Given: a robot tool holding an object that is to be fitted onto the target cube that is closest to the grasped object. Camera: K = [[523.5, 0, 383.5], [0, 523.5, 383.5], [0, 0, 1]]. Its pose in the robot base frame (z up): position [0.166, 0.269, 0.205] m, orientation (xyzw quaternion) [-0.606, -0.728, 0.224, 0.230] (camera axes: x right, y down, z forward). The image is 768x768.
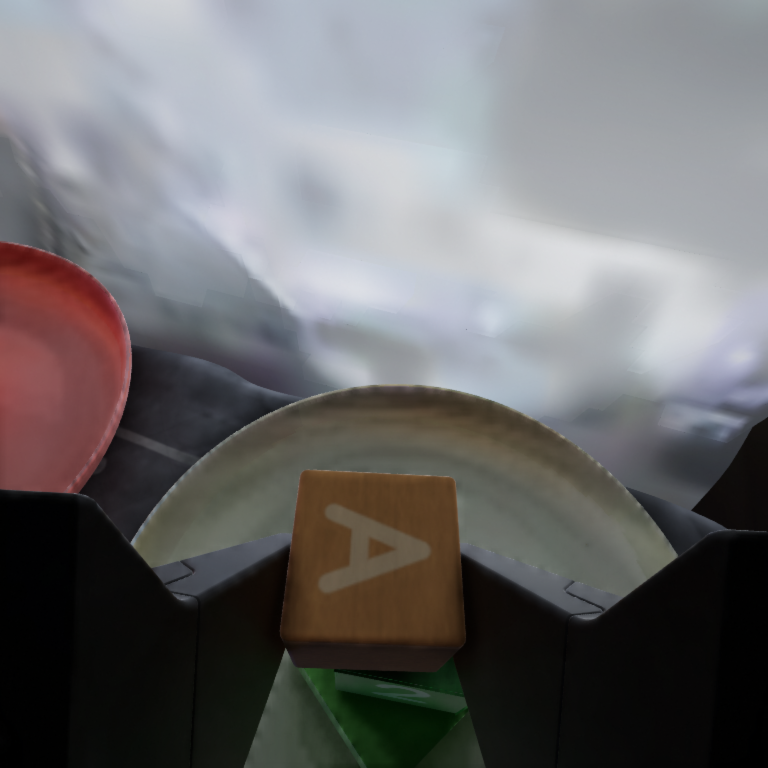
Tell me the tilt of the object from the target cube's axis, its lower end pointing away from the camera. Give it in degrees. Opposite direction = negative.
1

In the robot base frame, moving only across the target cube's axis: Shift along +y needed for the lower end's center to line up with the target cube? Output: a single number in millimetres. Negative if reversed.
10.9

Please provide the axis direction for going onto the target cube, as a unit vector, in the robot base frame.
[0.00, 0.00, -1.00]

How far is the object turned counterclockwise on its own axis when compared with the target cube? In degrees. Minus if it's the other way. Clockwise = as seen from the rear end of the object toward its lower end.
8

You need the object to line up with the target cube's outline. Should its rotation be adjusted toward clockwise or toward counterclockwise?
It should be adjusted toward clockwise.

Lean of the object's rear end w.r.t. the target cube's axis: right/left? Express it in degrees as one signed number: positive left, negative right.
-1

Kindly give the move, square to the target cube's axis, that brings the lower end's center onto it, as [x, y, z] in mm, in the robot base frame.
[-0.5, 10.9, 0.0]

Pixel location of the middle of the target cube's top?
(416, 607)

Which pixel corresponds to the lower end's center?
(368, 594)

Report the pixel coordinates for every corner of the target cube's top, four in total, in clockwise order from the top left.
(361, 528), (489, 552), (483, 701), (332, 672)

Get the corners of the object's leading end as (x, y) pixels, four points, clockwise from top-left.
(307, 525), (434, 530), (439, 673), (291, 668)

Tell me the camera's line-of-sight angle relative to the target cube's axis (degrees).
16

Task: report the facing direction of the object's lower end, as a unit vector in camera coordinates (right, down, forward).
[-0.07, 0.59, 0.81]

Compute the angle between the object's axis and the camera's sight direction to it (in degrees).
15

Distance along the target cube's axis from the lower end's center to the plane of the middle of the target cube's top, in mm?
5.3 mm

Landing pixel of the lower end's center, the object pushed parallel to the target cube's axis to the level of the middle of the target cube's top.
(368, 600)
